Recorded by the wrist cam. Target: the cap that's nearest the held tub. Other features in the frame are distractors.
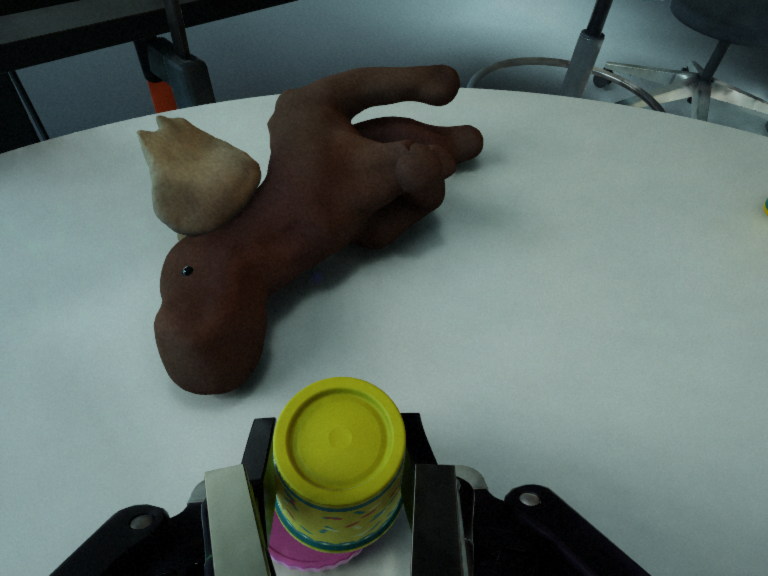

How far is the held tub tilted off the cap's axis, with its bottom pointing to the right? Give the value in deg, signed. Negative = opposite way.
0.7
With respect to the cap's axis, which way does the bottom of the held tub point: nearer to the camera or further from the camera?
Further
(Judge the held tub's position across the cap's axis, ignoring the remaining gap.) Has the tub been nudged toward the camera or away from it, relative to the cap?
Toward it
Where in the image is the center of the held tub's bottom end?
(339, 480)
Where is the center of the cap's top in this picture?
(316, 492)
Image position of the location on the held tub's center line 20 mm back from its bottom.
(340, 464)
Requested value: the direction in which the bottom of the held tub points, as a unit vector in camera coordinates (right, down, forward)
[-0.07, 0.56, 0.82]
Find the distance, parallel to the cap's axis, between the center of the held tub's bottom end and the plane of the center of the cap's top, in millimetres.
16.7 mm
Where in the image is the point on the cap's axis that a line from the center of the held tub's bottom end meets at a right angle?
(315, 475)
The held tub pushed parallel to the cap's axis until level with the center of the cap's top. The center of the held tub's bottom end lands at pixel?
(339, 498)
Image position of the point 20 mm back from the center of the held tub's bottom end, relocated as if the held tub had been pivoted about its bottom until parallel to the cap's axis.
(340, 457)
